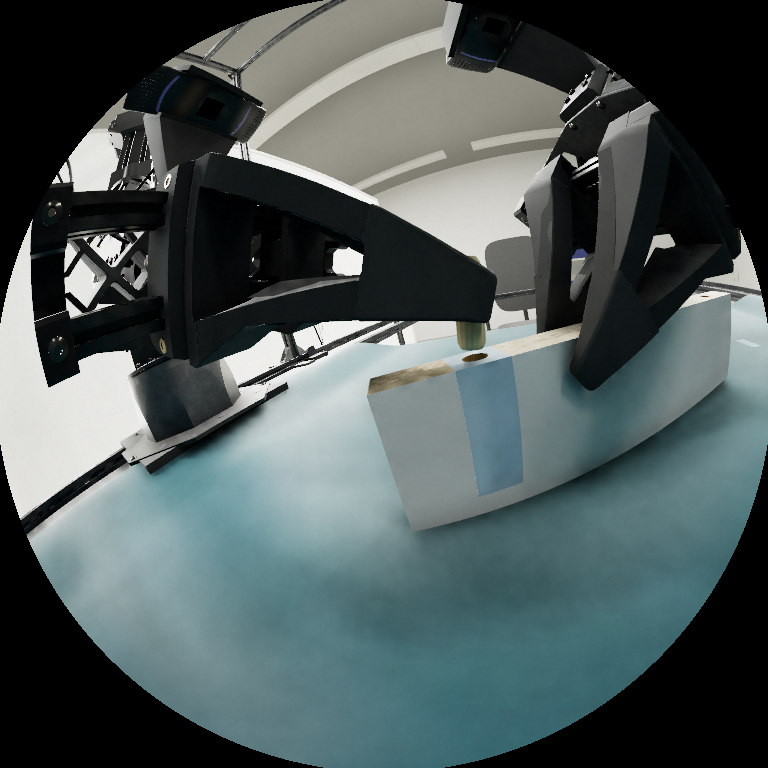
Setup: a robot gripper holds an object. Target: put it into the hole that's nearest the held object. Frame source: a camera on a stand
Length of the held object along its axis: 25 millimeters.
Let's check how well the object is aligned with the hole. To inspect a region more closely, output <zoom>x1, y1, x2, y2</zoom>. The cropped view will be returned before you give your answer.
<zoom>440, 290, 540, 390</zoom>
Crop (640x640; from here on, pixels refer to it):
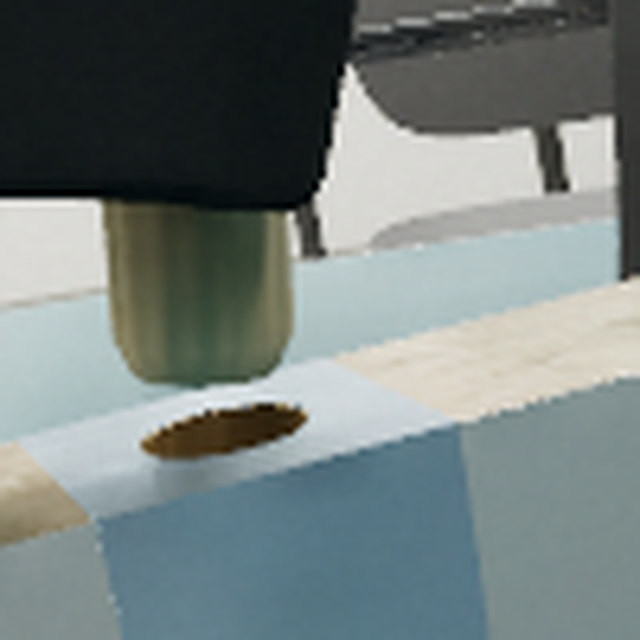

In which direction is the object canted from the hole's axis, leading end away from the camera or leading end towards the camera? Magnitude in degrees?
away, 1°

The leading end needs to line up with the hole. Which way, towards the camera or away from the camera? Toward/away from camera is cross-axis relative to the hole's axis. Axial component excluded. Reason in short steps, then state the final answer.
Leading end at [204, 370], hole at [224, 431]
Gap along the axis ≈ 3.8 mm
Pushed straight in, it lands at [219, 454]
Its miss has a component of 22.6 px towards the camera
Scale that way ≈ 5.92 px/mm
Offset = 22.6 / 5.92 = 3.8 mm
So: away

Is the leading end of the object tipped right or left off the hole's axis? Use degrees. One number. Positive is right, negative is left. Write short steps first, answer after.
Leading end at [204, 370]
10 mm back along its center line: [191, 139]
If it were straight, that would be at [157, 143]
The difference has a component of 33.2 px right
At about 23.42 px/mm, that's 33.2 / 23.42 = 1.4 mm
Its upper end leans asin(1.4 / 10) = 8° that way, so its leading end points left
So: -8

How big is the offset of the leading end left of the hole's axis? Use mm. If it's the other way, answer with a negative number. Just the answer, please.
0.4
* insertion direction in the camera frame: [0.26, 0.92, 0.28]
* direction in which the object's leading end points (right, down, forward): [0.13, 0.93, 0.34]
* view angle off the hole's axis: 75°
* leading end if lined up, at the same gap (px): [209, 350]
